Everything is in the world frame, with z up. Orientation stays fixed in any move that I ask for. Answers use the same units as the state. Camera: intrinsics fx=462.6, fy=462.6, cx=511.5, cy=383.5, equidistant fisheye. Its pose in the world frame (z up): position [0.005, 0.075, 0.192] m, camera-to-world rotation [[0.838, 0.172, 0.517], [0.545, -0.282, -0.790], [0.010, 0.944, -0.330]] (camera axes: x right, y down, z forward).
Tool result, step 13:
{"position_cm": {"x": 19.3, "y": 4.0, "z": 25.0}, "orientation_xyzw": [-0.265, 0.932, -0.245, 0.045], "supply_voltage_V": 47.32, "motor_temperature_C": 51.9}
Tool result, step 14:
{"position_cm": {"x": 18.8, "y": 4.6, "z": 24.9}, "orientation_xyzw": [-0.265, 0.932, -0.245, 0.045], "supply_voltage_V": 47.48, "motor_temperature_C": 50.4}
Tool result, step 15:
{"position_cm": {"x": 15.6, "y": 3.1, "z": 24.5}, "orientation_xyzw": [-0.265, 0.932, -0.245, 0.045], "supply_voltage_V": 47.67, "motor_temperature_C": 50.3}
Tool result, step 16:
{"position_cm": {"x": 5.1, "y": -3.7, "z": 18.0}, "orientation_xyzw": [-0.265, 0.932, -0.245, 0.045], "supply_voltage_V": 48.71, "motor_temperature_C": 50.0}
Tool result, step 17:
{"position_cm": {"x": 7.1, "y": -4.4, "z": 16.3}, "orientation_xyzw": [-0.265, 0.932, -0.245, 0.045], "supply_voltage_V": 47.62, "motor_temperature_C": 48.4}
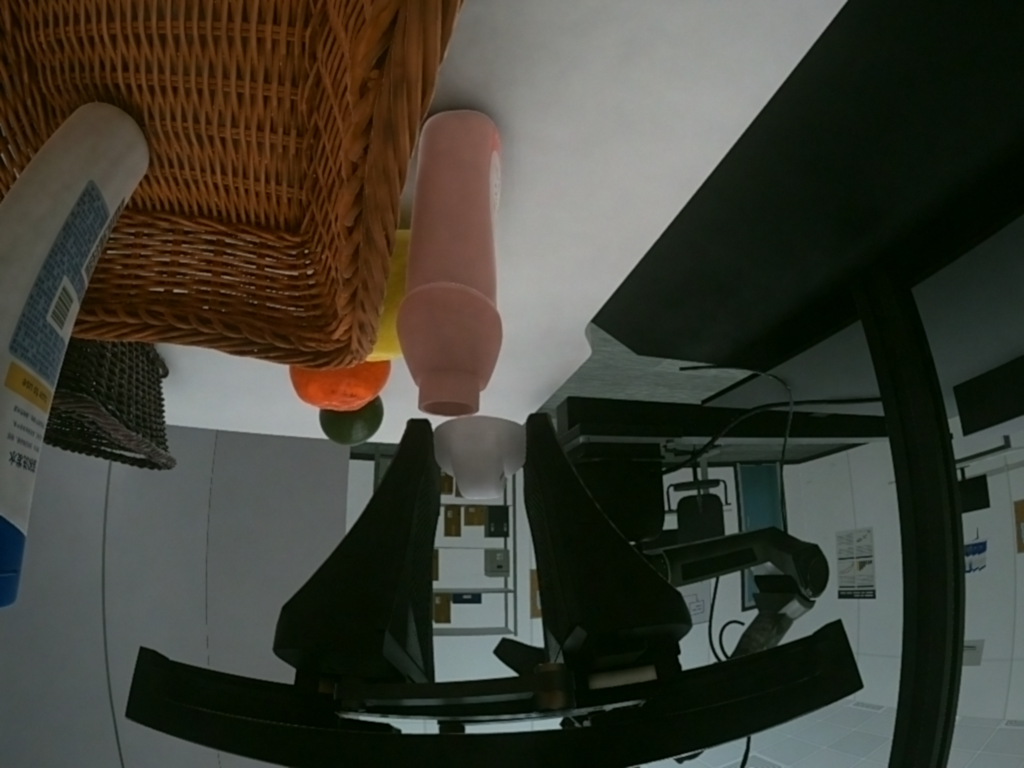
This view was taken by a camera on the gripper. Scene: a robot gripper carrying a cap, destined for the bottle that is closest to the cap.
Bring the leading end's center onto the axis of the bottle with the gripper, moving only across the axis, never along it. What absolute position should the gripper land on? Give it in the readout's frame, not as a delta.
{"x": 6.4, "y": -5.1, "z": 16.3}
